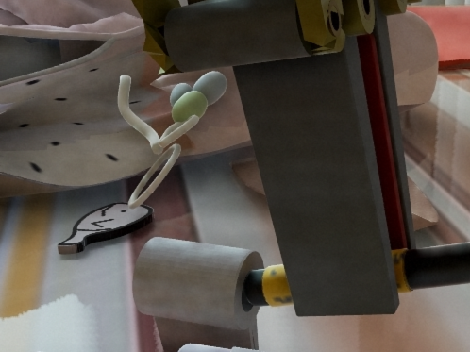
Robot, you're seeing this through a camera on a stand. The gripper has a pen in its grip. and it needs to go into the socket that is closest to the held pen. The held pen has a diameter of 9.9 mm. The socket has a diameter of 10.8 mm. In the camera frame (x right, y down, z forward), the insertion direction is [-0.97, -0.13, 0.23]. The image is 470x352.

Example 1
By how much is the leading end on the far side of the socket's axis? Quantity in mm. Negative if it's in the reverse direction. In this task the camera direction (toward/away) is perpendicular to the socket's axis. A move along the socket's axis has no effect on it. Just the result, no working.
-2.9
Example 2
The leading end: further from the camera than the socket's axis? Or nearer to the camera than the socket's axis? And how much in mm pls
nearer, 2.9 mm
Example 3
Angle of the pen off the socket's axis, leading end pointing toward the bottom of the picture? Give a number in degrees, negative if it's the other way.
+14
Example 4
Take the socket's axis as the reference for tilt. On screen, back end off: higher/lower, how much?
Higher, 14°
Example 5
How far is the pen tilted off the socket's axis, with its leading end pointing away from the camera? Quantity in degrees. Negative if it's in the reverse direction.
+8
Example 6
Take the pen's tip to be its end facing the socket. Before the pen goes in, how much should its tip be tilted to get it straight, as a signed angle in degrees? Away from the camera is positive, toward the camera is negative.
-8°
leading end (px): (251, 289)
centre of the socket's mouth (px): (250, 290)
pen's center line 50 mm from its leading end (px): (450, 264)
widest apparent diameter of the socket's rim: 44 px
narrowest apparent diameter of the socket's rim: 15 px
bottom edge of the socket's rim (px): (246, 312)
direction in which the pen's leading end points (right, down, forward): [-0.94, 0.13, 0.33]
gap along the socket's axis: 1.3 mm
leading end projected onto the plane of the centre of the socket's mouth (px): (246, 288)
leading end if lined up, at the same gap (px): (254, 291)
